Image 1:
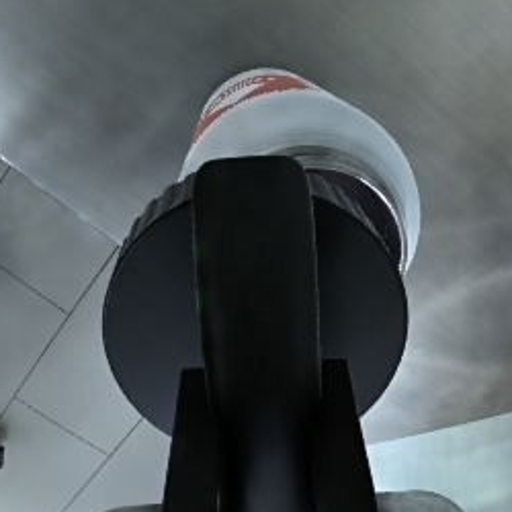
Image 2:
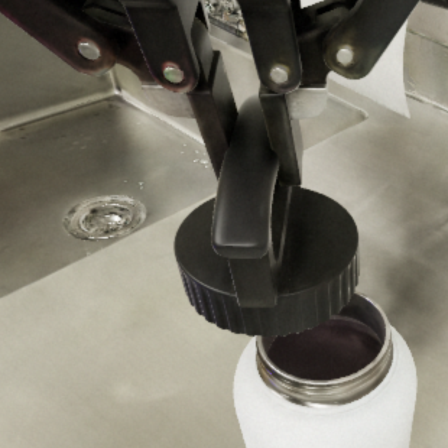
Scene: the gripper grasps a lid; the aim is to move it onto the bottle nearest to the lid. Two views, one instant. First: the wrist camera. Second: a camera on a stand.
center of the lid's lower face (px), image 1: (252,295)
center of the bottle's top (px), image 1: (312,259)
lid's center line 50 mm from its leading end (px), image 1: (263,416)
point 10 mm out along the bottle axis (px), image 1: (317,271)
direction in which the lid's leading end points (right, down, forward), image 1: [-0.09, -0.31, 0.95]
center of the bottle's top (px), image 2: (325,330)
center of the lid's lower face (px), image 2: (275,273)
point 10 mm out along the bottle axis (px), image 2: (324,315)
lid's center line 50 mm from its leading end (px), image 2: (259,169)
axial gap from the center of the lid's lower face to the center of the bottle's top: 31.3 mm
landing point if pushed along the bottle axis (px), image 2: (282,323)
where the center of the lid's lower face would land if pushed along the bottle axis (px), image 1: (248,251)
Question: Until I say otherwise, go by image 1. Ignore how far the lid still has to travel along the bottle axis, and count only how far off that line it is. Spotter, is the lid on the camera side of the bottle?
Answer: Yes
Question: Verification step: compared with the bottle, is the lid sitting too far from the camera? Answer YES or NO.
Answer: NO
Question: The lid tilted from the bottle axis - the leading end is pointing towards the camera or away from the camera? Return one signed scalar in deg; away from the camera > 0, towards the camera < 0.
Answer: 0
